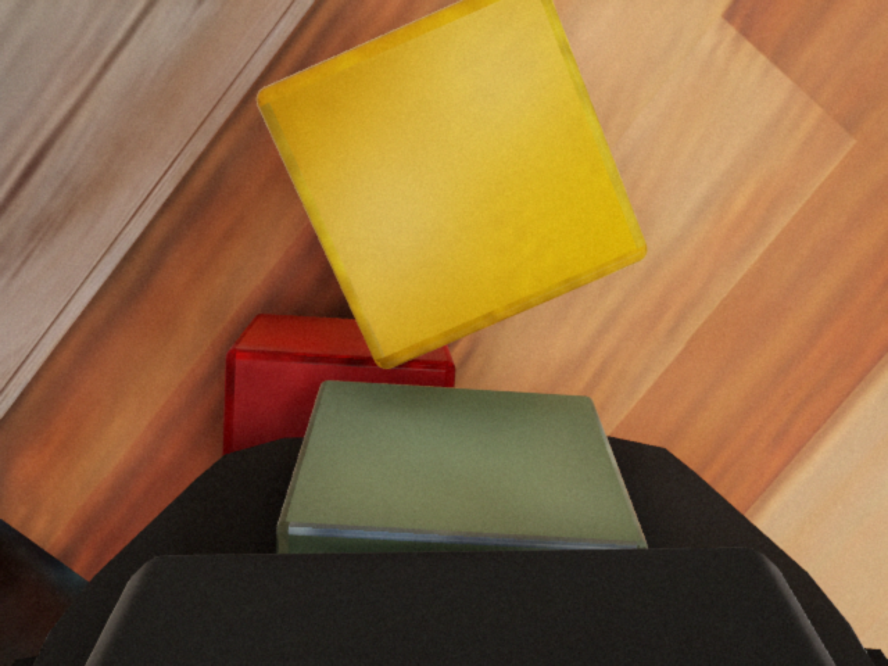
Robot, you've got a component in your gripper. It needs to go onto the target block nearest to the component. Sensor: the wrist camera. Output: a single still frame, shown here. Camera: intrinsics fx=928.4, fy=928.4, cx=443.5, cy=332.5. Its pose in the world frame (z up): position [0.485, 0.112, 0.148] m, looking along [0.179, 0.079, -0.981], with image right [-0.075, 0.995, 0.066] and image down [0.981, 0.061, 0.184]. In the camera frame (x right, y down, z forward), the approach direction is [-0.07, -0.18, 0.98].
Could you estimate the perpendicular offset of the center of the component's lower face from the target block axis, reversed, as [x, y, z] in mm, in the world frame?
[2.7, -13.4, 0.0]
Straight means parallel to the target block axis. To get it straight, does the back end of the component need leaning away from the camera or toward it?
Toward the camera
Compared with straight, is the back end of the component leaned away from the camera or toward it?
Away from the camera
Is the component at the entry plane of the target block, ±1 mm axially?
no
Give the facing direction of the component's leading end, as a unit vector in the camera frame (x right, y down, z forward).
[0.00, -0.36, 0.93]
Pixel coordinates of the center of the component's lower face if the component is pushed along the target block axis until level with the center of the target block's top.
(438, 450)
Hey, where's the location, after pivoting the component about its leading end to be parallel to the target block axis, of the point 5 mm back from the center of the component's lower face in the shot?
(451, 521)
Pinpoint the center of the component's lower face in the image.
(448, 504)
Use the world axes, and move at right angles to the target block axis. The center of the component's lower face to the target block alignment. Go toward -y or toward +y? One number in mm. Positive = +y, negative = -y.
-13
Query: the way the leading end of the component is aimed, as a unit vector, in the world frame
[-0.18, 0.05, -0.98]
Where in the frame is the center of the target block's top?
(335, 464)
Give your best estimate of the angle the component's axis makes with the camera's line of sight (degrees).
31
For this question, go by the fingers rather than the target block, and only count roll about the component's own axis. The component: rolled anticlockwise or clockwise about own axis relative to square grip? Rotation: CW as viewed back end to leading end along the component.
clockwise
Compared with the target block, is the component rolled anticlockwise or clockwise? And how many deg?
1° anticlockwise
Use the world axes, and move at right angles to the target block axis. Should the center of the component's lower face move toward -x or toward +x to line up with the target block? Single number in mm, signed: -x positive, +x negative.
-3
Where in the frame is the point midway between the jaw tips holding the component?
(445, 514)
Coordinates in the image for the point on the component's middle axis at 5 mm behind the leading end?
(448, 529)
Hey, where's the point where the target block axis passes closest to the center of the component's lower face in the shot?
(327, 522)
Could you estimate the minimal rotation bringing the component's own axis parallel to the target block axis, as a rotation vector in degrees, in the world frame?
[-3, -11, 0]
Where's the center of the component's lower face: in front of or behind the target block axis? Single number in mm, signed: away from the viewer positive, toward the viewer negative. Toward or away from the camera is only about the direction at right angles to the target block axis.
-2
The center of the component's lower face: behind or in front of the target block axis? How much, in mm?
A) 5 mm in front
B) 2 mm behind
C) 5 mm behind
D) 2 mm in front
D
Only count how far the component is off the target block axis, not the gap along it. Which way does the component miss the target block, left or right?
right
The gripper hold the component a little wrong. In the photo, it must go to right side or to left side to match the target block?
Left side
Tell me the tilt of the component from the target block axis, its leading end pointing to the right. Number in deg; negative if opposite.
4
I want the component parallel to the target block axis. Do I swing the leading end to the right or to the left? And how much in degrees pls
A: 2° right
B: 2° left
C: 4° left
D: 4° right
C
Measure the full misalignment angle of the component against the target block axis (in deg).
11
